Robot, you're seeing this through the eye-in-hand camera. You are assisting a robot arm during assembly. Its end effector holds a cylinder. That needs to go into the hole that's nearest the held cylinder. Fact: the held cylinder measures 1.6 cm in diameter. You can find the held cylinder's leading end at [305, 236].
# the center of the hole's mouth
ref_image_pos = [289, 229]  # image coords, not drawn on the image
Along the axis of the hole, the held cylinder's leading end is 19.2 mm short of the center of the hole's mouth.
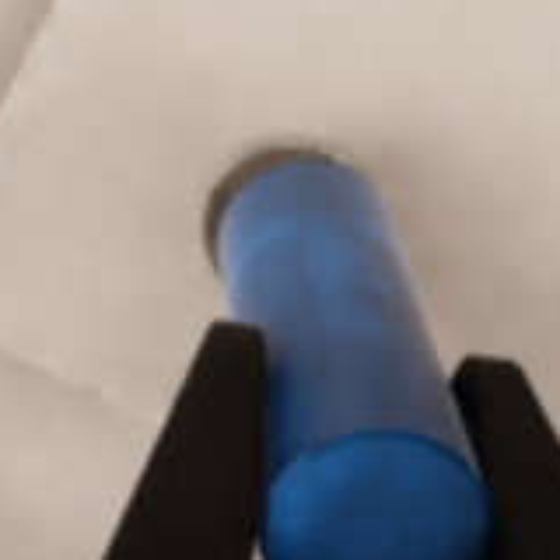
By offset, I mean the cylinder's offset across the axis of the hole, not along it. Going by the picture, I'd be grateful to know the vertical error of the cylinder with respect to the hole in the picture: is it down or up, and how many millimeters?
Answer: Up, 4.2 mm
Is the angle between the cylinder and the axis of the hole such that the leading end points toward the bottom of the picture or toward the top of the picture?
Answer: up
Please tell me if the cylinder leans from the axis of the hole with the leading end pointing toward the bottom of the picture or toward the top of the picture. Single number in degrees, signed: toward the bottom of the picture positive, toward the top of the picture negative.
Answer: -10
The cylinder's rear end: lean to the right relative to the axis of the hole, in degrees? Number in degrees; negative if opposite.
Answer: 1
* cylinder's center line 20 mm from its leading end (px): [329, 337]
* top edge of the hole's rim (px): [289, 145]
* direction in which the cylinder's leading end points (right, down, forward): [-0.07, -0.48, 0.88]
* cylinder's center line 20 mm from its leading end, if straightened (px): [327, 298]
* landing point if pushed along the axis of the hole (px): [288, 189]
